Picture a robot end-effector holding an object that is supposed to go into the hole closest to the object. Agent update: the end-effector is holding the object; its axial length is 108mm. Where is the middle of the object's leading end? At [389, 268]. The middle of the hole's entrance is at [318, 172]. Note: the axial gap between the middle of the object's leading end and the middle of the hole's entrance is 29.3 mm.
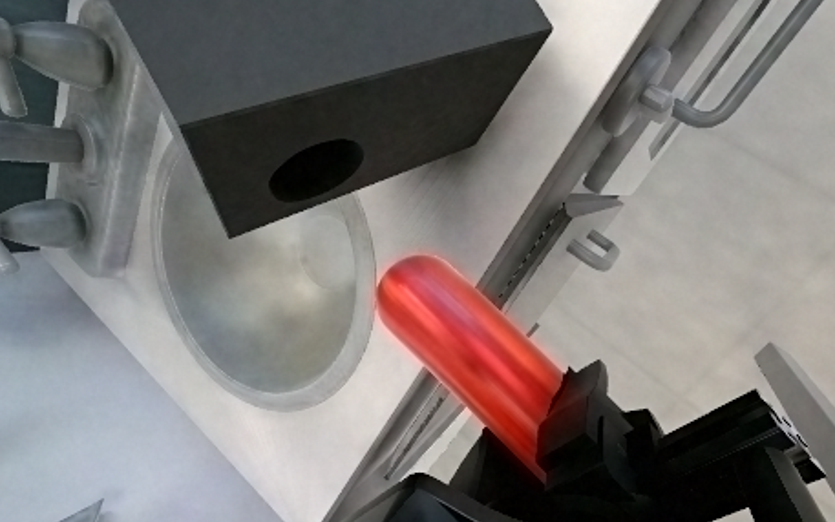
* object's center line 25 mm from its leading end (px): [451, 329]
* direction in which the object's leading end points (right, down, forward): [-0.71, -0.70, 0.03]
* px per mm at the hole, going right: 3.9
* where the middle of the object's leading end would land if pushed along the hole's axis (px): [340, 182]
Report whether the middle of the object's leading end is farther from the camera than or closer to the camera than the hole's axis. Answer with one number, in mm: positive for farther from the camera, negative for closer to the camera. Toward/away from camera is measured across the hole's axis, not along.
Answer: 12.3
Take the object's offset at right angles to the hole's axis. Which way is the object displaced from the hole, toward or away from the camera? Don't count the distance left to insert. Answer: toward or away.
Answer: away
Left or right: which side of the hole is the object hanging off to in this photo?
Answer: right
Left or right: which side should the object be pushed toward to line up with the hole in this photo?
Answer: left
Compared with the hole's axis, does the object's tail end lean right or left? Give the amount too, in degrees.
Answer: 15.4° right
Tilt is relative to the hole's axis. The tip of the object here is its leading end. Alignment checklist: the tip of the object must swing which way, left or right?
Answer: right
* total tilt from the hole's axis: 15.4°
